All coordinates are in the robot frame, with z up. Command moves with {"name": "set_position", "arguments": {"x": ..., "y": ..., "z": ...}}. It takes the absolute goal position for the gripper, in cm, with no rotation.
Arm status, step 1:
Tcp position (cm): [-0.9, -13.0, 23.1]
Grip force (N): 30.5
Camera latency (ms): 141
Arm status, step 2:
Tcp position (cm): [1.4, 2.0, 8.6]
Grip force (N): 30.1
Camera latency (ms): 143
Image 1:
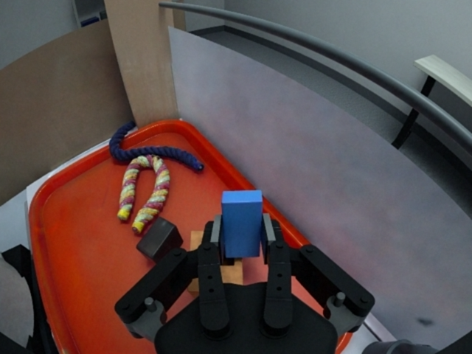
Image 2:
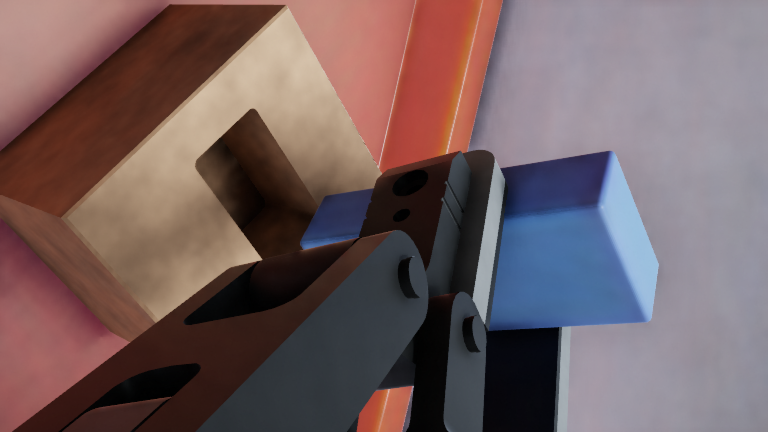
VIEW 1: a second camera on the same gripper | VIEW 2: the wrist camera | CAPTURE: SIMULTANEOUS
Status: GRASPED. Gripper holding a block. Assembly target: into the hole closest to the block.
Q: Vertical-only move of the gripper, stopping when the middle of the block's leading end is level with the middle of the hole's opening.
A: {"name": "set_position", "arguments": {"x": 1.4, "y": 2.0, "z": 8.0}}
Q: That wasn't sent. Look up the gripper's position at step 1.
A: [-0.9, -13.0, 23.1]
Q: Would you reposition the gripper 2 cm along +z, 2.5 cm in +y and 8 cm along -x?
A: {"name": "set_position", "arguments": {"x": -6.6, "y": 4.5, "z": 10.6}}
